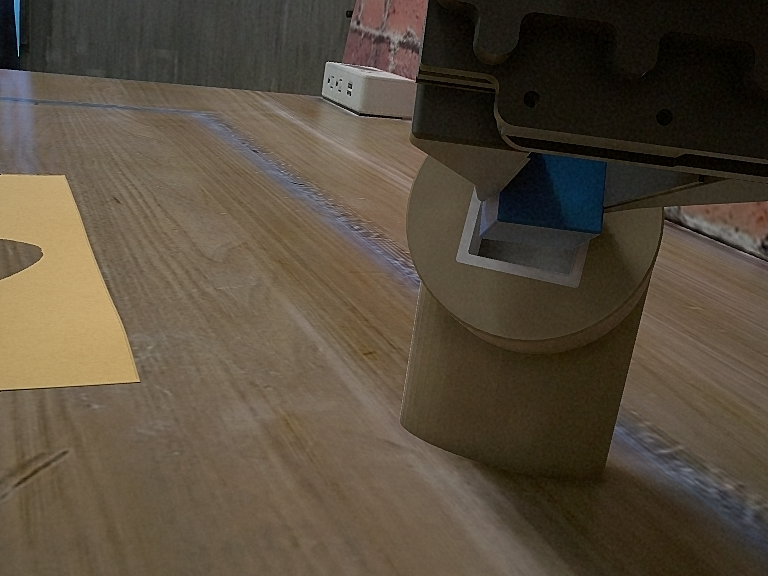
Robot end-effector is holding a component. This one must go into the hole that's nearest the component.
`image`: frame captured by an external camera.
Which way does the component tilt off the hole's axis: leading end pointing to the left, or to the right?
left

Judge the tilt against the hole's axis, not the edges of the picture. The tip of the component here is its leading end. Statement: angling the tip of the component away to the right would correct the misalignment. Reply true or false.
true

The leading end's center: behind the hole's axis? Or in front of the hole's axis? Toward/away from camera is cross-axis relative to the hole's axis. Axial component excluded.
behind

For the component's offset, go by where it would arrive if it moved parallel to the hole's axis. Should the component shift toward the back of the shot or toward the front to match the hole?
Toward the front

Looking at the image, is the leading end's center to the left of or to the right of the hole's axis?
right

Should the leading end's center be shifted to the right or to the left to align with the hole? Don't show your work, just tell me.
left

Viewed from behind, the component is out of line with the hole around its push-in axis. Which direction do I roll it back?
Clockwise

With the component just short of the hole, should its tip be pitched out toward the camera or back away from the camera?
Out toward the camera
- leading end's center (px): (530, 197)
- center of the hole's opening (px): (530, 215)
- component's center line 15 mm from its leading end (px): (544, 185)
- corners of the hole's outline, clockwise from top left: (492, 156), (594, 175), (570, 276), (467, 253)
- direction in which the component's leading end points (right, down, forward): [-0.07, 0.11, 0.99]
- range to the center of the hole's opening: 23.7 cm
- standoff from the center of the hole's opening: 4.6 mm
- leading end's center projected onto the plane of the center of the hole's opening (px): (531, 202)
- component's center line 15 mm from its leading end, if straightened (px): (525, 181)
